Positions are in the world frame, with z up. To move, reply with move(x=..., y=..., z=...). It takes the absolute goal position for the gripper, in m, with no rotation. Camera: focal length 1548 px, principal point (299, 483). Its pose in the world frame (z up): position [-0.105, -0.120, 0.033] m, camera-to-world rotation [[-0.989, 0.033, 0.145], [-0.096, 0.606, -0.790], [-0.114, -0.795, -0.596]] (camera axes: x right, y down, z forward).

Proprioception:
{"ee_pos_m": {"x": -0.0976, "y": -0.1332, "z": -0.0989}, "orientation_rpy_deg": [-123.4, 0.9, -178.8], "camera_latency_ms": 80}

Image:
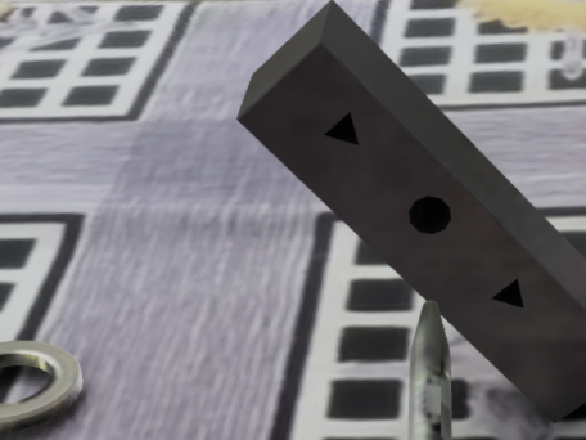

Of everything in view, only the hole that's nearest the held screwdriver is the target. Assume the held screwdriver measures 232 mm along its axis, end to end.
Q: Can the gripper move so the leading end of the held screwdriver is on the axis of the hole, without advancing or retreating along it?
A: move(x=-0.0962, y=-0.1332, z=-0.0961)
